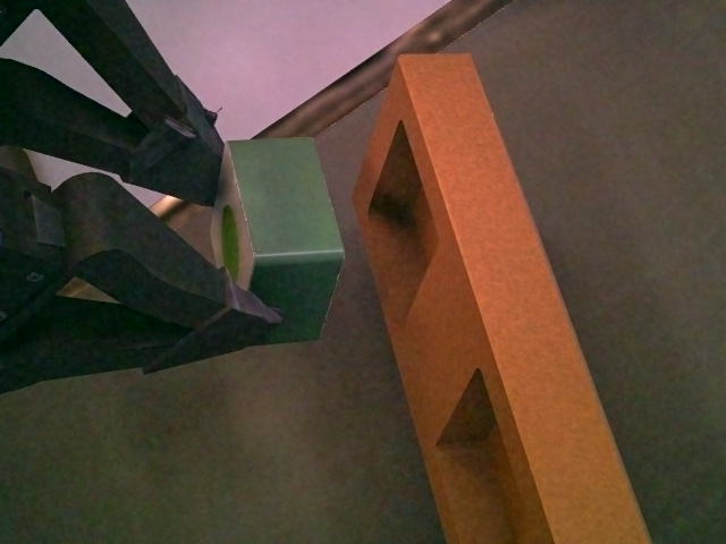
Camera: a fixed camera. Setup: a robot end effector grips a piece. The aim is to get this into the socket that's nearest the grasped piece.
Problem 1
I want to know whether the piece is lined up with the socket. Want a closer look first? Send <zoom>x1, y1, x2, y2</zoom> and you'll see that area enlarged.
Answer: <zoom>100, 30, 530, 460</zoom>
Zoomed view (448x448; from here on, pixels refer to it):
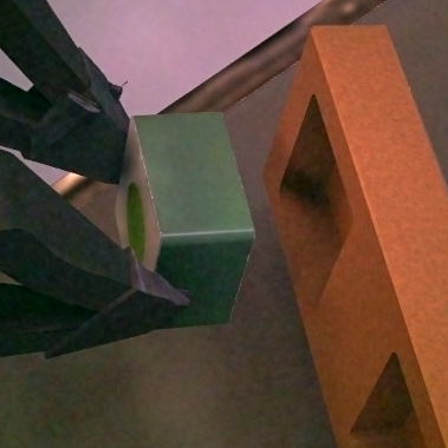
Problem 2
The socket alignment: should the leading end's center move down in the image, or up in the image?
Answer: Up
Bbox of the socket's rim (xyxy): [278, 89, 354, 314]
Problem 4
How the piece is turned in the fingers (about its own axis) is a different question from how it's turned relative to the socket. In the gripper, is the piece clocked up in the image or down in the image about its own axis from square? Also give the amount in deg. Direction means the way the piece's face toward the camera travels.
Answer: Down, 1°
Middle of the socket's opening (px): (313, 203)
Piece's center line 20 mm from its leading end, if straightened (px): (142, 222)
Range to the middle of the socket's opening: 33.2 cm
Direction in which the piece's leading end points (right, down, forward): [0.95, -0.07, 0.29]
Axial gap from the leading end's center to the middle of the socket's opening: 21.3 mm
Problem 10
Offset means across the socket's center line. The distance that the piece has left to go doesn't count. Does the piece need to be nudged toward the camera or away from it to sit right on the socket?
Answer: Toward it
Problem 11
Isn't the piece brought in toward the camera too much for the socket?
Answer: No
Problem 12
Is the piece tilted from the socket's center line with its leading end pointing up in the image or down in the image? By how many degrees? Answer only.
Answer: Up, 1°
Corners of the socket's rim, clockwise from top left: (313, 89), (354, 219), (313, 314), (278, 190)
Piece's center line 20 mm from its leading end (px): (142, 224)
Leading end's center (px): (225, 218)
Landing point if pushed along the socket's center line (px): (310, 214)
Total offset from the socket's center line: 3.6 mm
